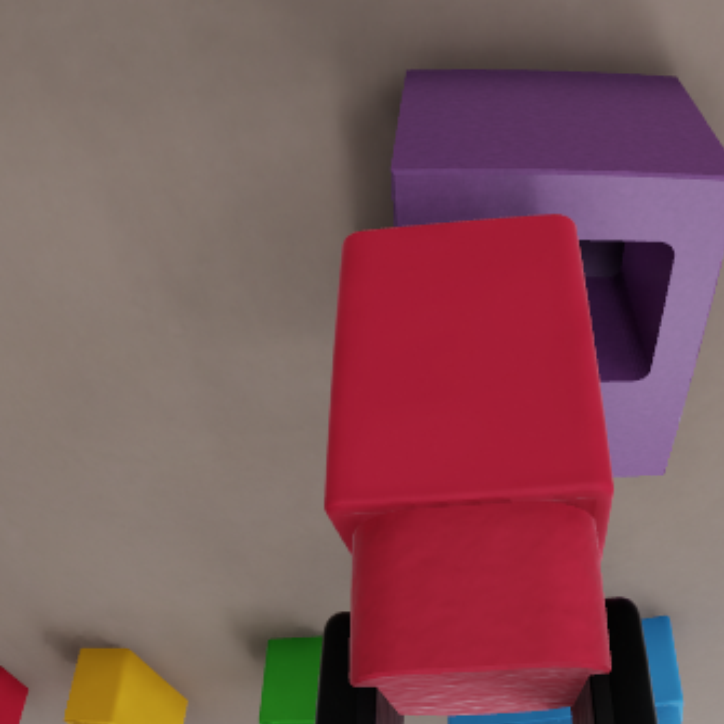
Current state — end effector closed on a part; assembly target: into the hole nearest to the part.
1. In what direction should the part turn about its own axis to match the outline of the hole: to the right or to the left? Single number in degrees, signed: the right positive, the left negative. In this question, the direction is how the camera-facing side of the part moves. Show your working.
Across its leading end, its midline runs from (360, 306) to (574, 289)
Matched to the hole, that would run from (359, 300) to (573, 296)
So it's rolled about 6° to the left
Answer: 6
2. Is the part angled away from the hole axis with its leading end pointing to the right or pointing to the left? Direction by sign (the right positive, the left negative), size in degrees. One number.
1
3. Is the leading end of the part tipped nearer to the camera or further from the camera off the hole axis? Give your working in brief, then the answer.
Leading end at (466, 297)
50 mm back along its center line: (482, 650)
If it were straight, that would be at (475, 614)
The difference has a component of 45.4 px further from the camera
At about 4.5 px/mm, that's 45.4 / 4.5 = 10.1 mm
Its rear end leans asin(10.1 / 50) = 12° that way, so its leading end points nearer to the camera
Answer: Nearer
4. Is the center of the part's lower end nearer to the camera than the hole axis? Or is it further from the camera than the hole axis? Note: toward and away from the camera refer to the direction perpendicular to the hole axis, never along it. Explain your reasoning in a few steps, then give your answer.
Leading end at (466, 297), hole at (574, 316)
Gap along the axis ≈ 15.4 mm
Pushed straight in, it lands at (465, 238)
Its miss has a component of 89.9 px nearer to the camera
Scale that way ≈ 4.88 px/mm
Offset = 89.9 / 4.88 = 18.4 mm
Answer: Nearer
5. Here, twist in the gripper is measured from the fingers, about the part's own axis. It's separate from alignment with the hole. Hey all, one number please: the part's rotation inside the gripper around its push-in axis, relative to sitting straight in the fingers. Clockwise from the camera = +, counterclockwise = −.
-3°
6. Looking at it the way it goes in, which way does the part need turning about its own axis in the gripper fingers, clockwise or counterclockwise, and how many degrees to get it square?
3° clockwise
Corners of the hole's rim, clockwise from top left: (485, 239), (677, 242), (648, 381), (481, 382)
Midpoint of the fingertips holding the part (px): (483, 645)
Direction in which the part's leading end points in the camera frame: [-0.04, -0.82, 0.57]
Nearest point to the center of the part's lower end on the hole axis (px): (586, 377)
